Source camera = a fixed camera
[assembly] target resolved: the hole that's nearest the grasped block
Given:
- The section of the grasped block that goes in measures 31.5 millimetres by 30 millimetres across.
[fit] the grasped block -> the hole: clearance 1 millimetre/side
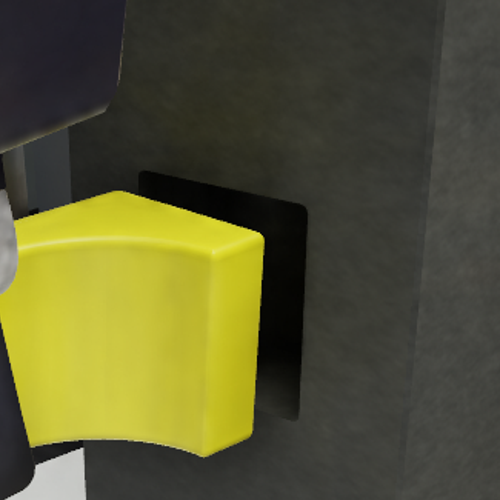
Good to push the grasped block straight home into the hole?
Not yet. Swing the grasped block's rear end 3° down in the image, pivoting on its leading end. Then push it straight in.

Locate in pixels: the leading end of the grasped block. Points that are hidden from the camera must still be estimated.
(185, 312)

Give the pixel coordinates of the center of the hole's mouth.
(215, 296)

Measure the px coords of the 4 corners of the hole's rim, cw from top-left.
(135, 164), (308, 206), (298, 430), (139, 369)

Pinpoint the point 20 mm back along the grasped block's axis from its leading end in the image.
(80, 351)

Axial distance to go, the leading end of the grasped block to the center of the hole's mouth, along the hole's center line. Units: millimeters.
6.6 mm

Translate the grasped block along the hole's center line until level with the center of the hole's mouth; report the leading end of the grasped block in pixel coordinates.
(216, 298)

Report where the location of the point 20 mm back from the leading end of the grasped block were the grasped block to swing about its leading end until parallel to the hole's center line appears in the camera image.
(85, 357)

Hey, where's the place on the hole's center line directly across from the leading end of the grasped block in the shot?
(184, 309)

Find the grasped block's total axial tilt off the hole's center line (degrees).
3
